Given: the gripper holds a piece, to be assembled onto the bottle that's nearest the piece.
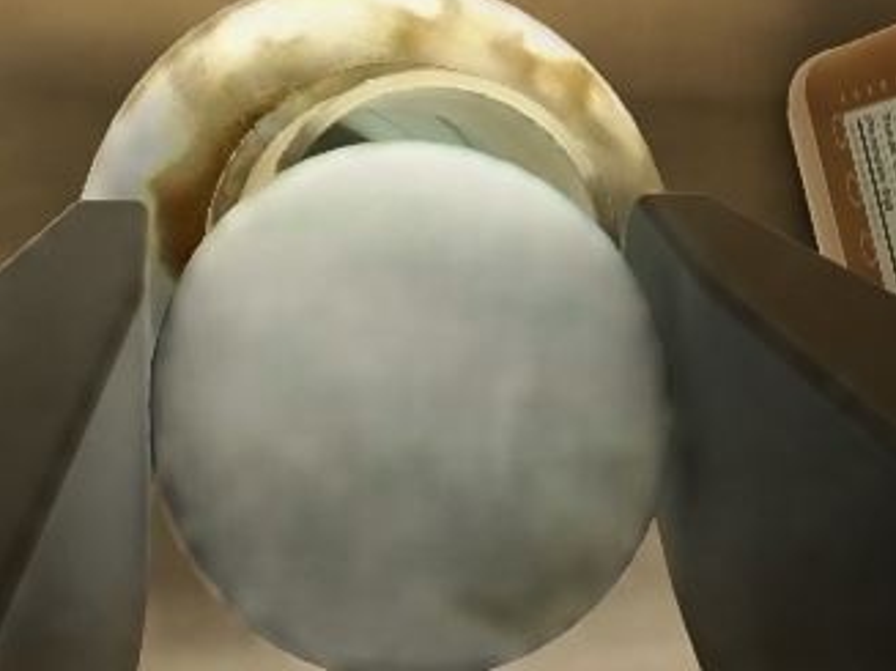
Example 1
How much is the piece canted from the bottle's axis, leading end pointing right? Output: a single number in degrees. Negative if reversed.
4
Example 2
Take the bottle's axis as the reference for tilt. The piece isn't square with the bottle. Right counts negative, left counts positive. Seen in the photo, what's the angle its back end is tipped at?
4°
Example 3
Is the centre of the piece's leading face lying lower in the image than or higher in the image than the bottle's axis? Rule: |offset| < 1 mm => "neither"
Lower
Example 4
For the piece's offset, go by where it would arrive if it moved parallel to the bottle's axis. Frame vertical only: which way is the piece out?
Toward the bottom
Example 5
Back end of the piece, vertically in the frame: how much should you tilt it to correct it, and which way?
5°, down
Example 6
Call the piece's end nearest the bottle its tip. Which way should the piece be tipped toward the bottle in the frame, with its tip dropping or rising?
rising
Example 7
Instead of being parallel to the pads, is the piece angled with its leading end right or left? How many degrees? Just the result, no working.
Right, 1°
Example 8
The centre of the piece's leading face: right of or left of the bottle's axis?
Left
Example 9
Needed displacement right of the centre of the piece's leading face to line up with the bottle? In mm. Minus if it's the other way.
3.6
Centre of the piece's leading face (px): [392, 413]
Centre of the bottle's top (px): [439, 252]
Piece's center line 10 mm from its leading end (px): [409, 400]
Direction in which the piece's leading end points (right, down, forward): [0.00, 0.32, 0.95]
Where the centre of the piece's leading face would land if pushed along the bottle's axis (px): [381, 411]
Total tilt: 7°
